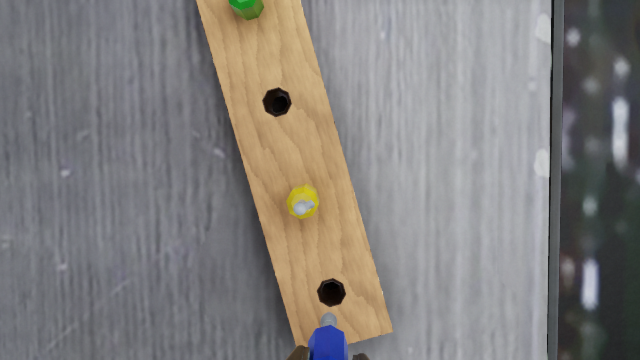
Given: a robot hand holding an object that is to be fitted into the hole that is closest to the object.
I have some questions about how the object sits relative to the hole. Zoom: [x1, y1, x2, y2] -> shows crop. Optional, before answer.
[250, 230, 380, 360]
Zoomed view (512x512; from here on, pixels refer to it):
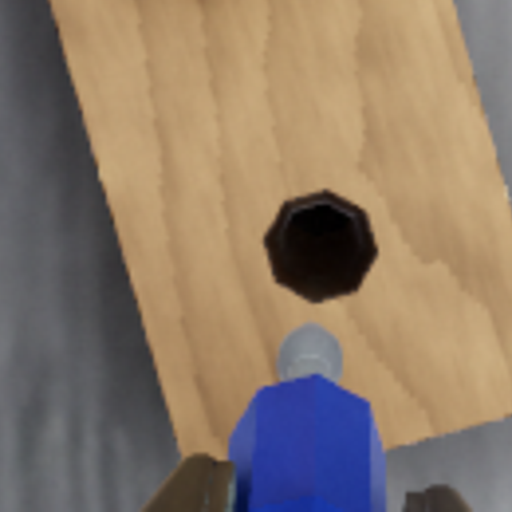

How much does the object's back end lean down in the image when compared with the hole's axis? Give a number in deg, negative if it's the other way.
8

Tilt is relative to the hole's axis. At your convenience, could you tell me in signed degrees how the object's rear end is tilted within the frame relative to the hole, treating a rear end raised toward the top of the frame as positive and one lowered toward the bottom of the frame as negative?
-8°

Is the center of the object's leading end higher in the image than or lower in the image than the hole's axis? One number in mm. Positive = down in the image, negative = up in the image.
-2

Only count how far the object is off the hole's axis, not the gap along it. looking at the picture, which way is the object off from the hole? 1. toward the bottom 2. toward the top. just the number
2
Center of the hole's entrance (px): (320, 247)
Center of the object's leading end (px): (311, 331)
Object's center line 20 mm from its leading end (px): (306, 466)
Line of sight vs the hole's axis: 14°
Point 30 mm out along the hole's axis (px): (322, 348)
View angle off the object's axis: 24°
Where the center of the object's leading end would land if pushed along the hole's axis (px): (310, 222)
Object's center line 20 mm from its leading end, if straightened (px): (311, 421)
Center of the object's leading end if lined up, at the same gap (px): (322, 361)
